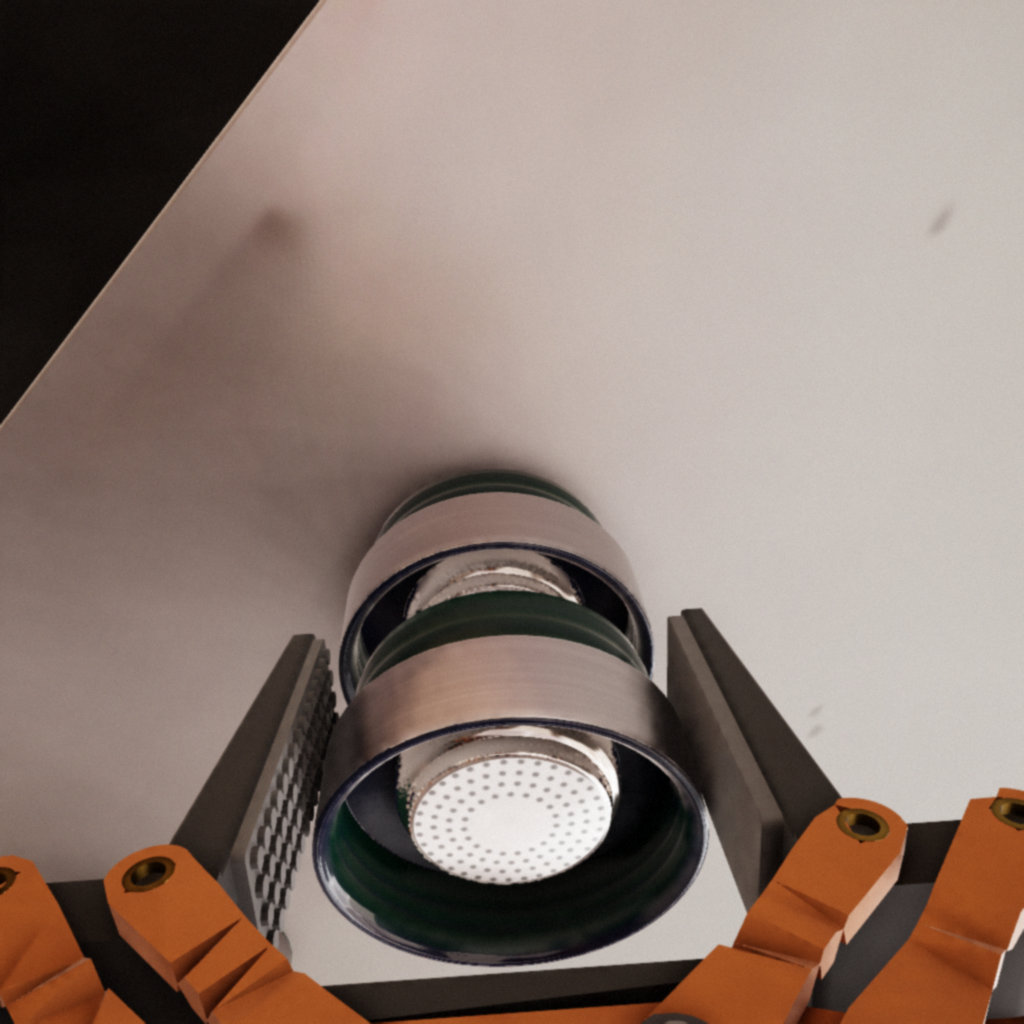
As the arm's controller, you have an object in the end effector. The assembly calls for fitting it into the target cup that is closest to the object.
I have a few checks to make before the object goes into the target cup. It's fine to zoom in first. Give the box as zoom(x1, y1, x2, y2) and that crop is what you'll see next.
zoom(230, 370, 830, 970)
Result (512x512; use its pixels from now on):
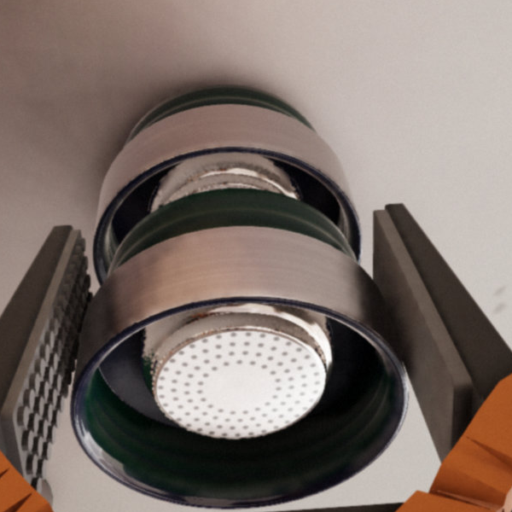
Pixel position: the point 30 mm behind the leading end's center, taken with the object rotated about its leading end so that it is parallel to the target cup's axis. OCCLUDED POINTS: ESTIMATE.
(241, 386)
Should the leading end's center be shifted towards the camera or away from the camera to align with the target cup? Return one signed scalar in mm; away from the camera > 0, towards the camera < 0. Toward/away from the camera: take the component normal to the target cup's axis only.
-0.2
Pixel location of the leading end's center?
(233, 283)
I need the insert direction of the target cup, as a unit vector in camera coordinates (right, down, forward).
[-0.06, -0.54, 0.84]
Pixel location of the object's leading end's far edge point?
(239, 363)
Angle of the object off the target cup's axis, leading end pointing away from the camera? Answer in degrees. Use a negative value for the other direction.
-0.7
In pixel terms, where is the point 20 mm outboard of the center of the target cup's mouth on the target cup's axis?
(233, 318)
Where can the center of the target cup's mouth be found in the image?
(229, 258)
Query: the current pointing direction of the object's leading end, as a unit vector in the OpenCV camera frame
[-0.05, -0.55, 0.83]
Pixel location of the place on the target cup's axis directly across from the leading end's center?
(230, 282)
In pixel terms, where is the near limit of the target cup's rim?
(221, 153)
